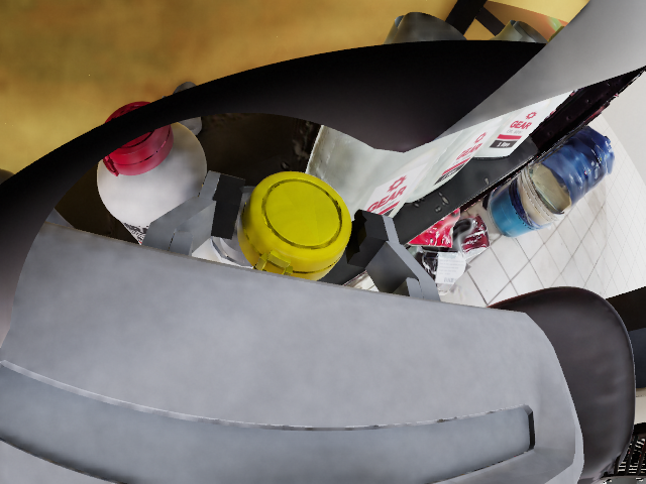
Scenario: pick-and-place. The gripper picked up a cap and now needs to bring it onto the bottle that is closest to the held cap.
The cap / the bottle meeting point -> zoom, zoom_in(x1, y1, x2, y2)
zoom_in(190, 140, 400, 350)
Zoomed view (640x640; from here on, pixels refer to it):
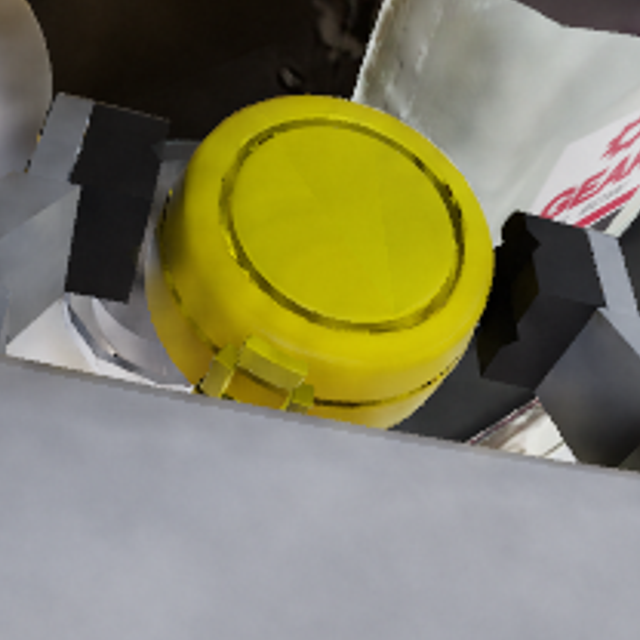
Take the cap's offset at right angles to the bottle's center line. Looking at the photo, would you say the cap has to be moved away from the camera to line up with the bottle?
Yes
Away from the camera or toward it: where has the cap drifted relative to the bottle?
Toward it
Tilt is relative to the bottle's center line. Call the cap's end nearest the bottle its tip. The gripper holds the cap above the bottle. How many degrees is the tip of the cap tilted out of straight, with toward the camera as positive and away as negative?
+11°
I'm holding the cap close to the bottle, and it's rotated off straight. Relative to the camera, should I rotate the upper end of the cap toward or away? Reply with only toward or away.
toward
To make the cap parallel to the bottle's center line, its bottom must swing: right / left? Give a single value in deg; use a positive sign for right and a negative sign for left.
8
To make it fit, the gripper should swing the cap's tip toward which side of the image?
Right
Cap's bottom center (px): (301, 297)
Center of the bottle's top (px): (186, 249)
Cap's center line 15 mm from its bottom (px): (335, 237)
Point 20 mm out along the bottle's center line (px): (187, 189)
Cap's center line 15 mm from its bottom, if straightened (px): (316, 253)
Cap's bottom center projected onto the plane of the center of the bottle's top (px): (290, 331)
